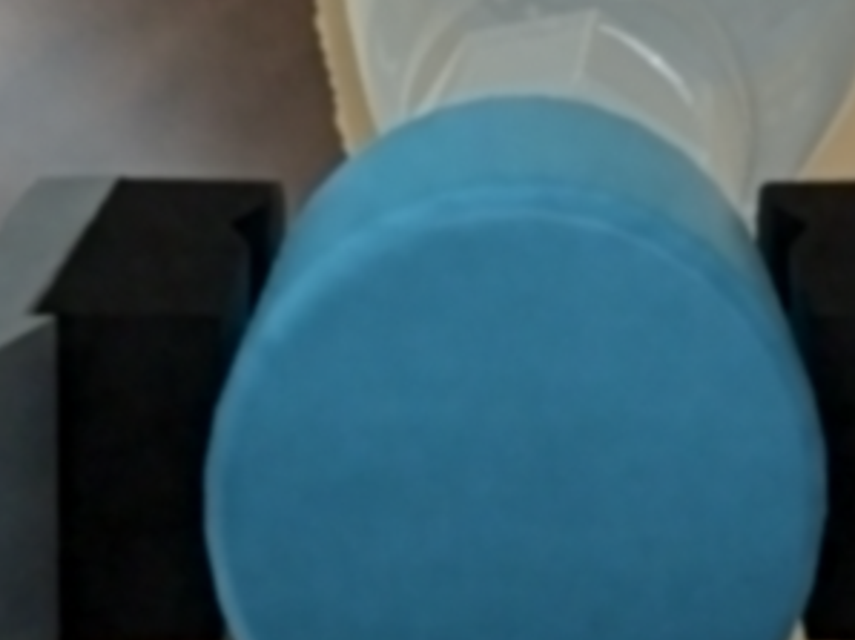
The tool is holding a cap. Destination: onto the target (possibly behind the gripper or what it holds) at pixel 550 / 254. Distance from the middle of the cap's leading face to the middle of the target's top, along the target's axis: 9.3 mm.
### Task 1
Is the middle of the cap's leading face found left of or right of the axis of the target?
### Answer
Left
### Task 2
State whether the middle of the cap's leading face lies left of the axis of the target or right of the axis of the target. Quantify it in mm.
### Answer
0.7 mm left
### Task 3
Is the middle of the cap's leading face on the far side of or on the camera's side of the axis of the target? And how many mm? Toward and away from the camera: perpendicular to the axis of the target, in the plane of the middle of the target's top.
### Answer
0.5 mm to the far side
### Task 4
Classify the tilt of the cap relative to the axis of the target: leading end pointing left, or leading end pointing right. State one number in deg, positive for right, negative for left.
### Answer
-6
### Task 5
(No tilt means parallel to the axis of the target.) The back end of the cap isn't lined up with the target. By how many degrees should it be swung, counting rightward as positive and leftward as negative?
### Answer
-6°
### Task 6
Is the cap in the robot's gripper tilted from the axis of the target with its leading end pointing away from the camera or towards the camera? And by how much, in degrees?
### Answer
7° away
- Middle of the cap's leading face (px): (519, 345)
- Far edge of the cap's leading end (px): (466, 603)
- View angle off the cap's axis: 28°
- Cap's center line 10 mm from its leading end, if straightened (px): (492, 464)
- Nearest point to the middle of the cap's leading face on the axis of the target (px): (532, 341)
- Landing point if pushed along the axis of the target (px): (539, 258)
